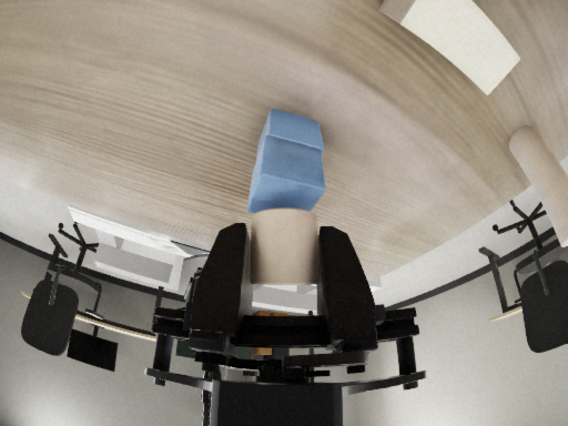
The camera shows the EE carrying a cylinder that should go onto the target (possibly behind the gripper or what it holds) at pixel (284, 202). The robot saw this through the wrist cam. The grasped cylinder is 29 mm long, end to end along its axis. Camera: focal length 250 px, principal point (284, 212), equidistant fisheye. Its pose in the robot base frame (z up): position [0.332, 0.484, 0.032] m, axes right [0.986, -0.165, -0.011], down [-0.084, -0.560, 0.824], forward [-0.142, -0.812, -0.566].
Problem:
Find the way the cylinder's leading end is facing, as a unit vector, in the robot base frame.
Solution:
[0.04, 0.32, -0.95]
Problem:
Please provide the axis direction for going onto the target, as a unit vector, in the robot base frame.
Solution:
[0.00, 0.00, -1.00]
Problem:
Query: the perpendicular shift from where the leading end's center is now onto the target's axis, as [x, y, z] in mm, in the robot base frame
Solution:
[-0.3, 0.1, 0.0]
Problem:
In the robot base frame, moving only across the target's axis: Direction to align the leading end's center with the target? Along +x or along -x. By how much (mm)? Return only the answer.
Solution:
0 mm
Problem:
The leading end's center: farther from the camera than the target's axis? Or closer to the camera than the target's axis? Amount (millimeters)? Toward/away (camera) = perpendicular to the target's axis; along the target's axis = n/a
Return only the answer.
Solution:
0 mm
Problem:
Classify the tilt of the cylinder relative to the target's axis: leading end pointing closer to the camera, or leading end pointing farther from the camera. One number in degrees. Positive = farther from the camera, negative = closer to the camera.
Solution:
-19
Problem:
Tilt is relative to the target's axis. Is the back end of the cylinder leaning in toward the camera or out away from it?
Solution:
away
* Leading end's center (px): (284, 216)
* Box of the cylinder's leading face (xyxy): [251, 207, 317, 224]
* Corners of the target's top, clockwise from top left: (260, 175), (327, 191), (302, 224), (246, 213)
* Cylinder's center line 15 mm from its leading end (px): (284, 250)
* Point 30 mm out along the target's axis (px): (283, 264)
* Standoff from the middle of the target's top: 8 mm
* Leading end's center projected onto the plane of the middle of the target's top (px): (284, 203)
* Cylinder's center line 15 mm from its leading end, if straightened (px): (284, 247)
